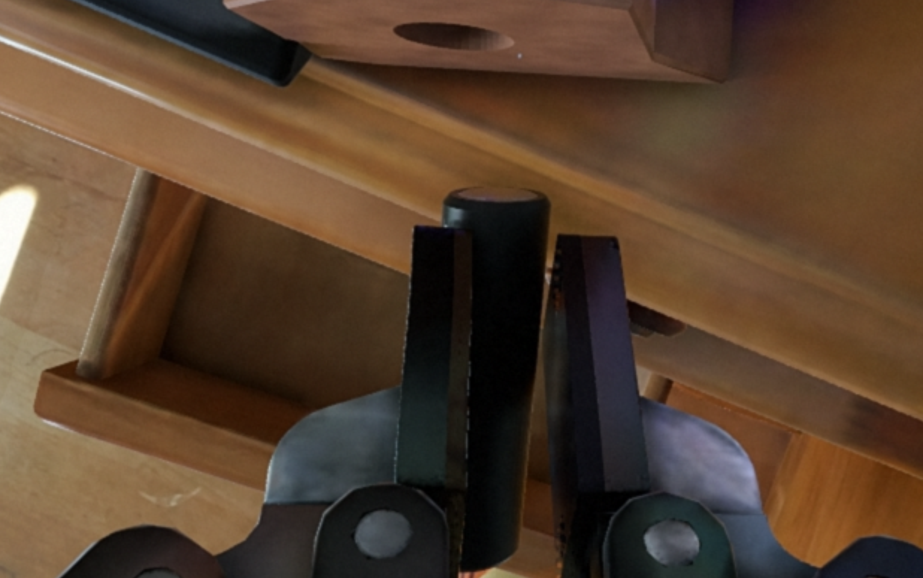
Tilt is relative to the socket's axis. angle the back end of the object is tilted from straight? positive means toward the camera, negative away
-14°
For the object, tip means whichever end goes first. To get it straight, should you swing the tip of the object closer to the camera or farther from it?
farther
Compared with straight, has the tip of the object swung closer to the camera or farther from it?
closer
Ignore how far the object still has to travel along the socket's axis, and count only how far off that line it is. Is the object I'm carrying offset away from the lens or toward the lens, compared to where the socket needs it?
It's offset toward the lens.
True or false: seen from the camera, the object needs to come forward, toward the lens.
False
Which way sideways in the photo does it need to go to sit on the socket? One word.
left
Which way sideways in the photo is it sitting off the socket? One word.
right
